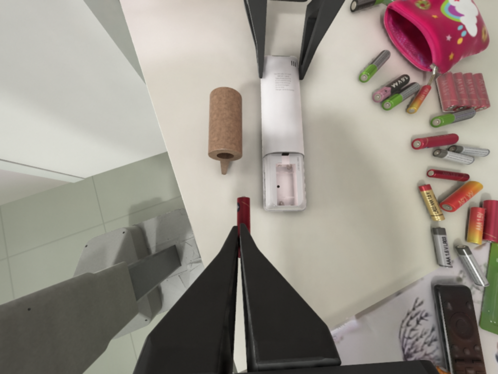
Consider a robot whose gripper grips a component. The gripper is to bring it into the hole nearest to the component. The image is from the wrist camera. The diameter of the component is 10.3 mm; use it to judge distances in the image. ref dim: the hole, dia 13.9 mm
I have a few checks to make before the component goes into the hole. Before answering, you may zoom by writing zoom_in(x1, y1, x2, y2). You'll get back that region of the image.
zoom_in(190, 110, 310, 230)
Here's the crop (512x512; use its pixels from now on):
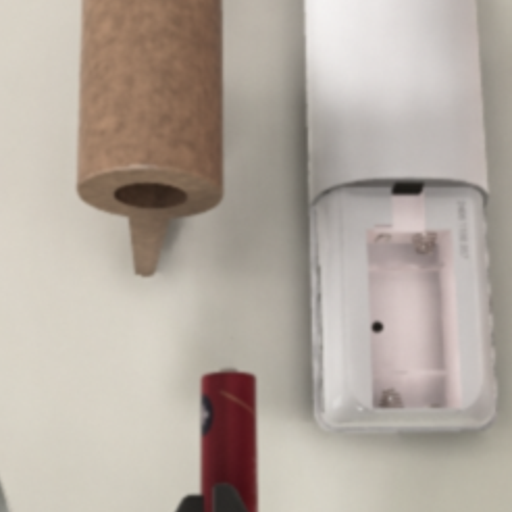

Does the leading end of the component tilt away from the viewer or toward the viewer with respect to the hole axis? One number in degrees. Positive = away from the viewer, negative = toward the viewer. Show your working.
If it were straight, the component would be seen about 84° from end-on
It's seen about 83° from end-on
Its back end leans 84 - 83 = 1° toward the viewer, so its leading end points away from the viewer
Answer: 1

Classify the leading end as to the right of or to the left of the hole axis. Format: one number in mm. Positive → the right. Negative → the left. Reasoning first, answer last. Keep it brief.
Leading end at (228, 368), hole at (151, 196)
Gap along the axis ≈ 32.6 mm
Pushed straight in, it lands at (226, 196)
Its miss has a component of 75.9 px to the right
Scale that way ≈ 5.35 px/mm
Offset = 75.9 / 5.35 = 14.2 mm
Answer: 14.2
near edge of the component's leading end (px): (229, 365)
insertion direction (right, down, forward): [-0.01, -0.99, 0.16]
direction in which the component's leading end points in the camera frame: [-0.01, -0.98, 0.18]
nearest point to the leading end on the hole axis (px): (149, 369)
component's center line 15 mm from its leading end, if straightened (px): (229, 453)
